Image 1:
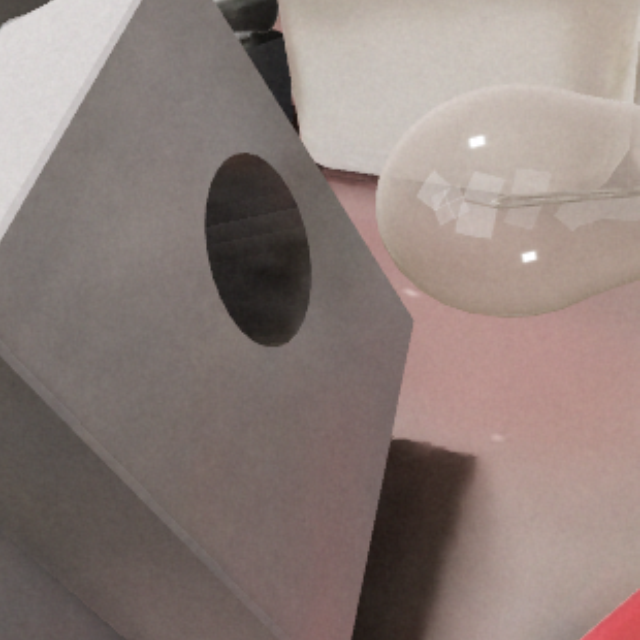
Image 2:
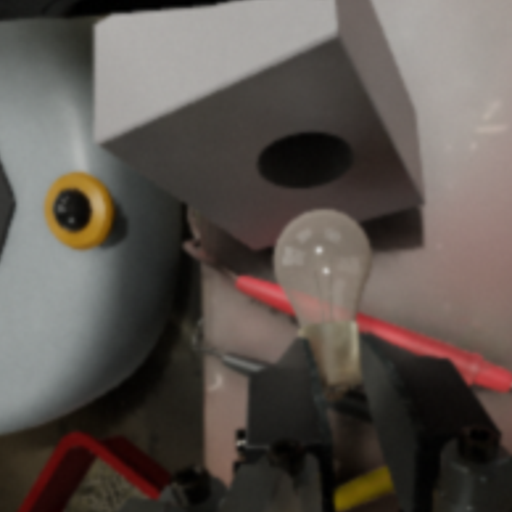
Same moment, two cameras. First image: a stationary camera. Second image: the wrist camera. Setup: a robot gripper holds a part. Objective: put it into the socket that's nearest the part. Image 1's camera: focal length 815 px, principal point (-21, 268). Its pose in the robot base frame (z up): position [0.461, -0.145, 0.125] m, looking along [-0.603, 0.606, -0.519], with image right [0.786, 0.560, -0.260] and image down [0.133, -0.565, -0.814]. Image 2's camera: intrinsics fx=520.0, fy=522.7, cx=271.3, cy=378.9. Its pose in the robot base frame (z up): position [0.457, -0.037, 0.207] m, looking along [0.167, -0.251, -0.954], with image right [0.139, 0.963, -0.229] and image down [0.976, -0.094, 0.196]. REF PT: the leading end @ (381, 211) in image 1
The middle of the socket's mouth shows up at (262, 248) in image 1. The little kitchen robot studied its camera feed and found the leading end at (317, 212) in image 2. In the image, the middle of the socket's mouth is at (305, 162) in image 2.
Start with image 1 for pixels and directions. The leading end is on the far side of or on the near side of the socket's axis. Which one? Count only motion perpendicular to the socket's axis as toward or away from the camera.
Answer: far side
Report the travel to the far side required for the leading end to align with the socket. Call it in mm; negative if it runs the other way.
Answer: -2
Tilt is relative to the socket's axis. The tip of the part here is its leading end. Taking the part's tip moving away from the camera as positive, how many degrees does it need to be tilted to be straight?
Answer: 4°
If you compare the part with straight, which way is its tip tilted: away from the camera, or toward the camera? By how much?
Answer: Toward the camera, 4 degrees
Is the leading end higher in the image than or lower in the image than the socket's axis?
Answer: higher
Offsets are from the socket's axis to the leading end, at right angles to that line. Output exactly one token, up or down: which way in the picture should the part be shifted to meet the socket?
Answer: down
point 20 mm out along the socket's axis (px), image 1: (423, 219)
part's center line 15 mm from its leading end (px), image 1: (530, 199)
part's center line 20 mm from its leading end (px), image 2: (324, 289)
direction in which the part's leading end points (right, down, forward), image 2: [-0.09, -1.00, 0.03]
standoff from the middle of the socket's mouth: 15 mm
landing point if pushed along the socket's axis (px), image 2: (314, 159)
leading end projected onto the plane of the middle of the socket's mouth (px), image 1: (266, 233)
